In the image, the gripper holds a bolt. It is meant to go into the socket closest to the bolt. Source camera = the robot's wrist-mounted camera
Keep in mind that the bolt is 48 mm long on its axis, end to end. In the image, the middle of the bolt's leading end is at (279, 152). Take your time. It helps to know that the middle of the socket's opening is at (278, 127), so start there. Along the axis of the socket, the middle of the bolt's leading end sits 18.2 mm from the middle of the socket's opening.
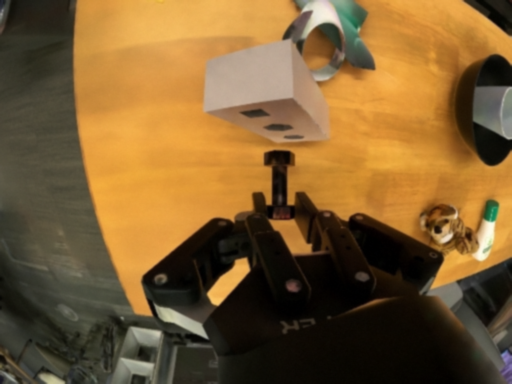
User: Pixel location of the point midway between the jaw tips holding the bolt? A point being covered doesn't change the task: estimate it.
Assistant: (278, 204)
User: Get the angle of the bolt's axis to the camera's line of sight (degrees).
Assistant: 79°
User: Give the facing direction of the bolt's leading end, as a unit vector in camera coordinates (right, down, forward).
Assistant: [0.01, -1.00, 0.02]
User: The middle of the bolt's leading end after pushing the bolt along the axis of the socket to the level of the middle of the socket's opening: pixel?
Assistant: (279, 127)
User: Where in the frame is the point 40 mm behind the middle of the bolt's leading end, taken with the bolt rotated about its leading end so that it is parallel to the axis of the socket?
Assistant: (279, 207)
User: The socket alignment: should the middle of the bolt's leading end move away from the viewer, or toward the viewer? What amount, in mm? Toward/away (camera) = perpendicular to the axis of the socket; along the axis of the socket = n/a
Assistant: Unclear from this view: somewhere between 11 mm toward and 3 mm away. A closer look or another angle would help.
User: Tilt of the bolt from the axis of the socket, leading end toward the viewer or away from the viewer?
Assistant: away
